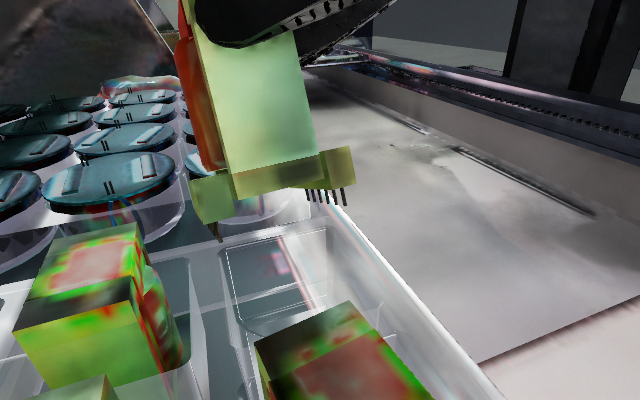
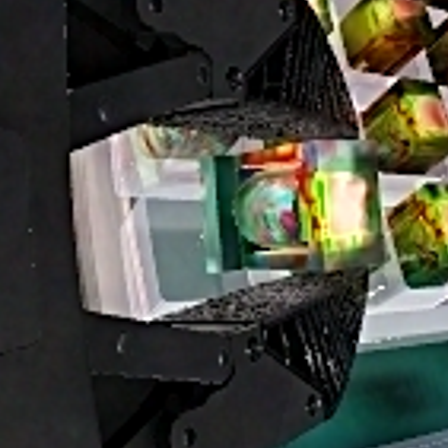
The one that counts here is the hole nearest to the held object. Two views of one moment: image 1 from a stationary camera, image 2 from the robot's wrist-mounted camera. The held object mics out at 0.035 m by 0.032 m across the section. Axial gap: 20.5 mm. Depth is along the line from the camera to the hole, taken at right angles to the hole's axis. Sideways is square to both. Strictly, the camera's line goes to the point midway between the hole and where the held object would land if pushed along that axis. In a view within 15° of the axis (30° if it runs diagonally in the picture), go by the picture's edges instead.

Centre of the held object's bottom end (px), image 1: x=273, y=217
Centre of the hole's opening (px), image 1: x=292, y=273
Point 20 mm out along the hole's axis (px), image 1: x=287, y=215
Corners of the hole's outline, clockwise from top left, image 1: x=216, y=249, x=332, y=224, x=388, y=303, x=230, y=351
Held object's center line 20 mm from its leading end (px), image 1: x=254, y=141
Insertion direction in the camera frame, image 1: [0.03, 0.87, 0.49]
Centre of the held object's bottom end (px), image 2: x=244, y=210
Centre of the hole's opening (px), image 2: x=207, y=239
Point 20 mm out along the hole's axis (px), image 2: x=233, y=211
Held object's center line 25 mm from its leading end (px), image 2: x=290, y=207
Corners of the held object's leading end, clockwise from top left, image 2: x=197, y=169, x=283, y=165, x=289, y=248, x=204, y=259
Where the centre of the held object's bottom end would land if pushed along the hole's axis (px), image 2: x=218, y=238
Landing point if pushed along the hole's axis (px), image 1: x=280, y=278
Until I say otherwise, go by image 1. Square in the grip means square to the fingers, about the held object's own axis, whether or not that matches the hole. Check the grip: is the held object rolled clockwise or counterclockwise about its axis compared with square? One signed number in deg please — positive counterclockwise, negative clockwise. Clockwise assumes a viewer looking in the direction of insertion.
0
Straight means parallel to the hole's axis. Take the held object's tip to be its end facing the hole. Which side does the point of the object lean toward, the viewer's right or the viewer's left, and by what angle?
The viewer's right, 7°
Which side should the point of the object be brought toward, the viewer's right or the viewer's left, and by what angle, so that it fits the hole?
The viewer's left, 7°
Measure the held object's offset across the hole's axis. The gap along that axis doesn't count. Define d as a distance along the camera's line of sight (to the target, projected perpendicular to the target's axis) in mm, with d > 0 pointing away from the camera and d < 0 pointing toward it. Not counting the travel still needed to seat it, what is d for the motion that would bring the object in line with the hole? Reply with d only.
1
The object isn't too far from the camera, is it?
No, it isn't.
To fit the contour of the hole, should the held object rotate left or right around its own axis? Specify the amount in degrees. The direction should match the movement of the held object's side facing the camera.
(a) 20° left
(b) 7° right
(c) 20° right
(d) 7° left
d
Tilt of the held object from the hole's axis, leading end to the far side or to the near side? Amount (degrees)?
23° to the near side
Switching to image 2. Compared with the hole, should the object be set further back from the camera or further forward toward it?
Further forward
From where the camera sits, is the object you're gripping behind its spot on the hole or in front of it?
Behind
